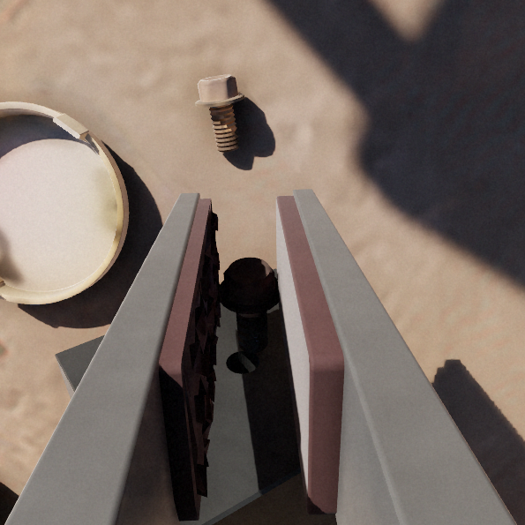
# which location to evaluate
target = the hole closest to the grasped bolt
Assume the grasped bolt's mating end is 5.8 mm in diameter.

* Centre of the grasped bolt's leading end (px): (253, 344)
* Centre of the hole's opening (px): (242, 362)
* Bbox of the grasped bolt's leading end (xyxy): [238, 334, 268, 355]
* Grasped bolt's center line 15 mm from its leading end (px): (249, 284)
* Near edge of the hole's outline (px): (243, 373)
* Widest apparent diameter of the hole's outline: 33 px
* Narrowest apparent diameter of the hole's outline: 22 px
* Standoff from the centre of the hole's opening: 2.5 mm
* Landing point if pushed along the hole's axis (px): (254, 353)
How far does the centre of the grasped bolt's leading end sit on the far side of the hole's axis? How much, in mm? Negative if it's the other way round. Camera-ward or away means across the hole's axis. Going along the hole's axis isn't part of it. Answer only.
2.2
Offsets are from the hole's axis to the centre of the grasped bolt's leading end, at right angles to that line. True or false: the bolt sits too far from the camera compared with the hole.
True
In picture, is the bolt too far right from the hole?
Yes
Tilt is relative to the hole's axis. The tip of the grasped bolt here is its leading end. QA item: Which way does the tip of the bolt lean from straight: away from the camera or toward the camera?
The tip leans 4° away from the camera.
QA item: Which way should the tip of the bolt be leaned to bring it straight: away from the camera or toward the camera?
The tip should be leaned 4° toward the camera.
